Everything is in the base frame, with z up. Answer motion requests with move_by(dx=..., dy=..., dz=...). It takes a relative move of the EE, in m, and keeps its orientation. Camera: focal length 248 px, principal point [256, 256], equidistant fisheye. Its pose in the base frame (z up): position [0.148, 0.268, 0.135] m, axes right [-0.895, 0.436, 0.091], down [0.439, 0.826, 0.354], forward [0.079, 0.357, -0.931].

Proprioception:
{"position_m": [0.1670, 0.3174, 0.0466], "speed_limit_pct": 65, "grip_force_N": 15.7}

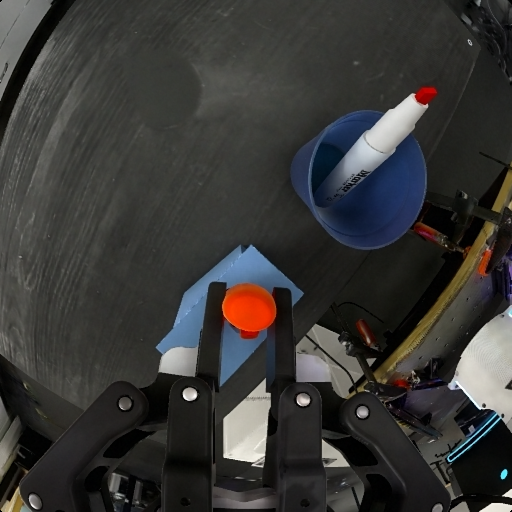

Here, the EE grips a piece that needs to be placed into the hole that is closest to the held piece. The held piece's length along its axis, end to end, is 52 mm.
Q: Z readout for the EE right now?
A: 0.0466
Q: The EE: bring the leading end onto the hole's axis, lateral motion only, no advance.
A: move_by(dx=0.0024, dy=0.0017, dz=0.0016)
